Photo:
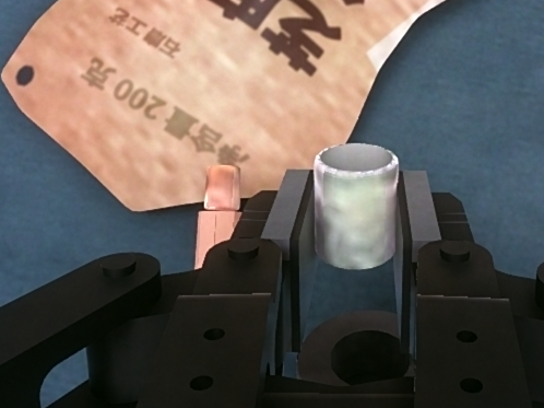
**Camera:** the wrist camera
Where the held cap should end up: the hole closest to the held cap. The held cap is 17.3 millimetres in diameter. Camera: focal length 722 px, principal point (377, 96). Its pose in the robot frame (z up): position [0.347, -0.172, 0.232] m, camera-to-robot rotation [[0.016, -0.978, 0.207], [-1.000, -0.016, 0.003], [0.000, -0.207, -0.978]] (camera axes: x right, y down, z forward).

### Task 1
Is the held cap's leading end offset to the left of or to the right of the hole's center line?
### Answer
left
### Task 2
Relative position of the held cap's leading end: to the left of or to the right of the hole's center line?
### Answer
left
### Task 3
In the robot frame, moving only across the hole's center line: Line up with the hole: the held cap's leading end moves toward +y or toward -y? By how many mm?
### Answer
-y, 3.5 mm
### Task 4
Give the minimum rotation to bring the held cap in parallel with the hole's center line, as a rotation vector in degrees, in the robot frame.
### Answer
[0, -6, 0]
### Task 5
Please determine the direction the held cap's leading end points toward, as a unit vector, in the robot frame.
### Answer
[-0.87, 0.01, -0.49]
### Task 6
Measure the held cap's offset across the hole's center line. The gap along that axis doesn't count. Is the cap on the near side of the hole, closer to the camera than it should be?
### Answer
No
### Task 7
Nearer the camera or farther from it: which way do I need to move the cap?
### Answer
Nearer the camera.
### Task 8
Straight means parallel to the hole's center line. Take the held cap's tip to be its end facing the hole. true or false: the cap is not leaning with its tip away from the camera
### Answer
true
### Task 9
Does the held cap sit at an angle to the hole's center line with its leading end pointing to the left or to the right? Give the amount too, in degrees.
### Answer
left, 0.5°
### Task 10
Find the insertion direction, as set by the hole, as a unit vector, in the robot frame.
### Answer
[-0.82, 0.00, -0.57]
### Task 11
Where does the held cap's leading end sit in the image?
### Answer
(355, 250)
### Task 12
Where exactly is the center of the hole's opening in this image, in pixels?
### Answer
(370, 357)
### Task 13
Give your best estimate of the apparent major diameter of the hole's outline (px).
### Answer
80 px
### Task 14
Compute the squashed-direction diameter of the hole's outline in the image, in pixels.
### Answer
58 px
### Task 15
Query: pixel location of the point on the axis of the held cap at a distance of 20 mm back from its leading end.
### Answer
(356, 164)
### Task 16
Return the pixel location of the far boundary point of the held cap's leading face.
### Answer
(355, 230)
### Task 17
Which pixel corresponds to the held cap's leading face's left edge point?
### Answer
(314, 249)
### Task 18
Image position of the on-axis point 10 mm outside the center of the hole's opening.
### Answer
(370, 322)
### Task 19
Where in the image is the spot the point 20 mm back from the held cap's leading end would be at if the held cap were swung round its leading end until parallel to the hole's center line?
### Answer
(355, 168)
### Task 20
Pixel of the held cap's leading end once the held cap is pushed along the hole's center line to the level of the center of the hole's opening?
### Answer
(355, 351)
